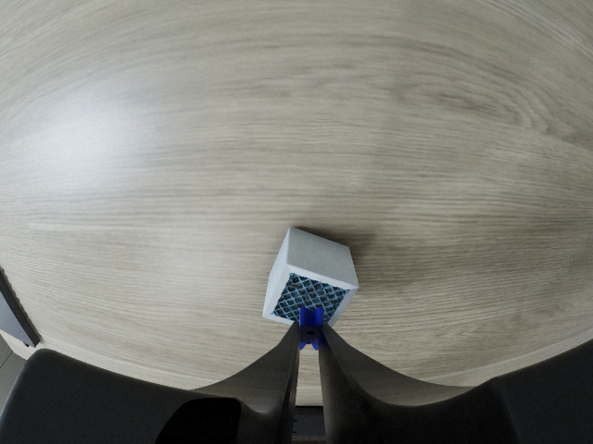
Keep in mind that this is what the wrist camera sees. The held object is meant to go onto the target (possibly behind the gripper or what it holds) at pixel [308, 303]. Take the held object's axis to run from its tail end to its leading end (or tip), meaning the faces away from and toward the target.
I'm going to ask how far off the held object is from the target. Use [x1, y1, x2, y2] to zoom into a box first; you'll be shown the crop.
[210, 250, 380, 420]
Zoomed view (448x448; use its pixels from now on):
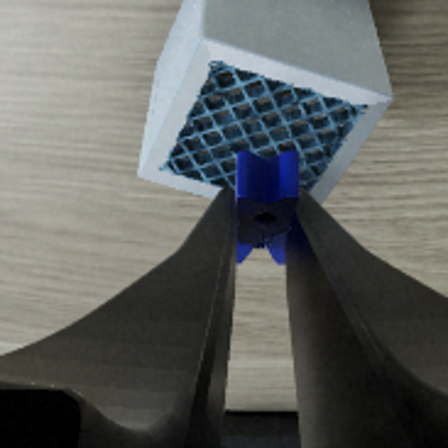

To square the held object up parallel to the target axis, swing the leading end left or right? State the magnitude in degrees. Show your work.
Leading end at (261, 194)
10 mm back along its center line: (260, 247)
If it were straight, that would be at (261, 236)
The difference has a component of 1.1 px left
At about 5.9 px/mm, that's 1.1 / 5.9 = 0.2 mm
Its tail end leans asin(0.2 / 10) = 1° that way, so its leading end points right
Answer: left, 1°

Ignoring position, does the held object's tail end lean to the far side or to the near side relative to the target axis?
far side
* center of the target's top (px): (260, 140)
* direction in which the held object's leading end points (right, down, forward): [0.03, -0.77, 0.64]
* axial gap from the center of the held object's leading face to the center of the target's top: 14.7 mm
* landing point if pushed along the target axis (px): (260, 139)
